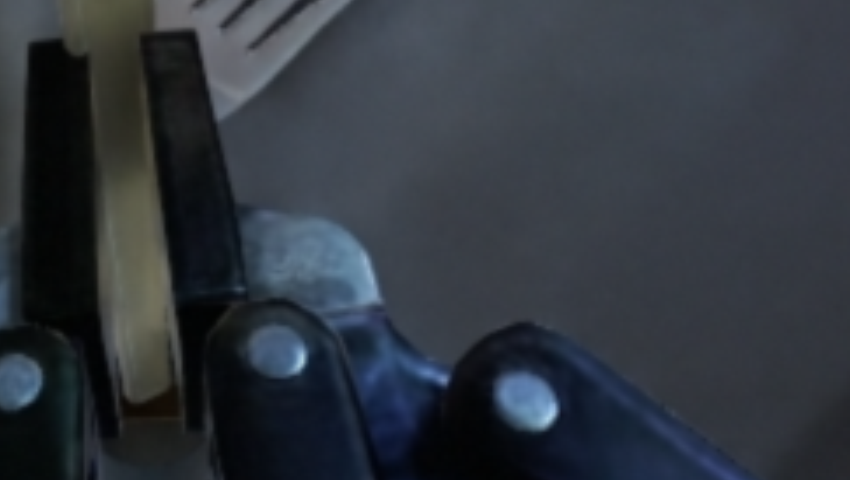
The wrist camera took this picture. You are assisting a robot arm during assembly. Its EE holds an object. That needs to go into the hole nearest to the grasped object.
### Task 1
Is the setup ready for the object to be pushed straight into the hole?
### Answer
Not yet. Turn the object 26 degrees clockwise, as seen from its rear end. Then slide it straight in.
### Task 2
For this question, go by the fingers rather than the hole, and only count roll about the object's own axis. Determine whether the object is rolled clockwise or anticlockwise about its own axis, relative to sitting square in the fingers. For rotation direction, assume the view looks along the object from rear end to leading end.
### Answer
Anticlockwise
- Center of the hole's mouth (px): [147, 400]
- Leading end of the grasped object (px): [147, 392]
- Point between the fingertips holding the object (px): [116, 96]
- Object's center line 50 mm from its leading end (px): [128, 178]
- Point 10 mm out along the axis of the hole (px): [145, 363]
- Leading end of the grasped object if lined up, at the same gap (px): [146, 393]
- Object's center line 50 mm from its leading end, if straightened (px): [136, 173]
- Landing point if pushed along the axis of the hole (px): [148, 400]
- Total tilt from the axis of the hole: 2 degrees
